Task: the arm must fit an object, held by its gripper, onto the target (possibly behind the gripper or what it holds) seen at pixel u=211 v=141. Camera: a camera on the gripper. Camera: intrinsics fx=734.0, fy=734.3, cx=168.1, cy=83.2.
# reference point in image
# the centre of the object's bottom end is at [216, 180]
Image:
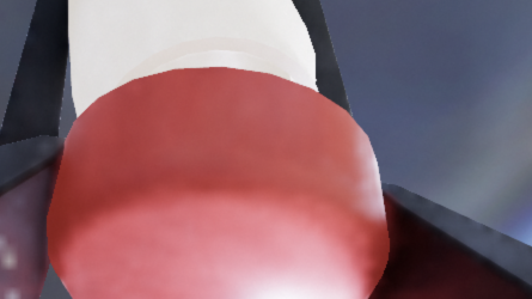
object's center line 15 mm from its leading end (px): [211, 280]
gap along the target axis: 0.009 m
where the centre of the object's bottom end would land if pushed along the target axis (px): [205, 141]
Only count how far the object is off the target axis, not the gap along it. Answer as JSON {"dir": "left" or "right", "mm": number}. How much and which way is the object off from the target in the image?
{"dir": "left", "mm": 1}
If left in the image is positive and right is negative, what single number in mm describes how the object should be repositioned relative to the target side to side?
-1 mm
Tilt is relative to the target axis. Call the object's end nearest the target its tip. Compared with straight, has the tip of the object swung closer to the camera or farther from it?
closer
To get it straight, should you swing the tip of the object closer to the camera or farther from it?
farther
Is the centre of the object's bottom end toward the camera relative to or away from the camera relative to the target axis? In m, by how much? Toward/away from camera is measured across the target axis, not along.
0.000 m
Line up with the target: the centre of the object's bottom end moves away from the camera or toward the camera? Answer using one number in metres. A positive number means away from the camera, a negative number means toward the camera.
0.000
